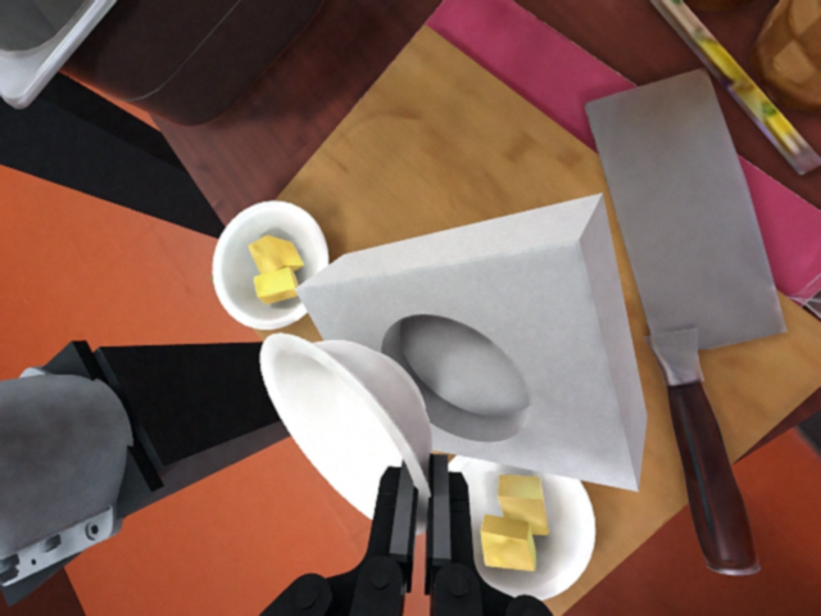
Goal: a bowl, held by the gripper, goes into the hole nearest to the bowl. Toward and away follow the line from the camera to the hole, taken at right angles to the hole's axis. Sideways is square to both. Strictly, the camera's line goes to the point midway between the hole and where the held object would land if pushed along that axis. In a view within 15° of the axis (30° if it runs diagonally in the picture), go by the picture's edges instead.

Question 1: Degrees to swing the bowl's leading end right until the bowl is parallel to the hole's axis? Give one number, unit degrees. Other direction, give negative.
-8

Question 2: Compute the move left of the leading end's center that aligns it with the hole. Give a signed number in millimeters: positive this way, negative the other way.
-19

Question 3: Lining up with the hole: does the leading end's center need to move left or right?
Right

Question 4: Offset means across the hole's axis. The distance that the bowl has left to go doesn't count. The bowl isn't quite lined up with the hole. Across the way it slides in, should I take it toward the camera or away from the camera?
toward

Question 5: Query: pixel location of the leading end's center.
(389, 389)

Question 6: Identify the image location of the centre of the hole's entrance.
(448, 382)

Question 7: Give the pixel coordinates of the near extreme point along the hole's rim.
(487, 337)

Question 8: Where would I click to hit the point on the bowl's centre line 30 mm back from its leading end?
(340, 433)

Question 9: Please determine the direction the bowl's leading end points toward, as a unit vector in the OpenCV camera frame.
[0.63, -0.46, 0.62]

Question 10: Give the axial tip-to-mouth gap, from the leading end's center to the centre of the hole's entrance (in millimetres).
12 mm

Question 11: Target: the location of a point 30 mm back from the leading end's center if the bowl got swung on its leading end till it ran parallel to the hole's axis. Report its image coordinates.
(349, 439)

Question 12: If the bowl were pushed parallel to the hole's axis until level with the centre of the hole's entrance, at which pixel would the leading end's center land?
(404, 371)
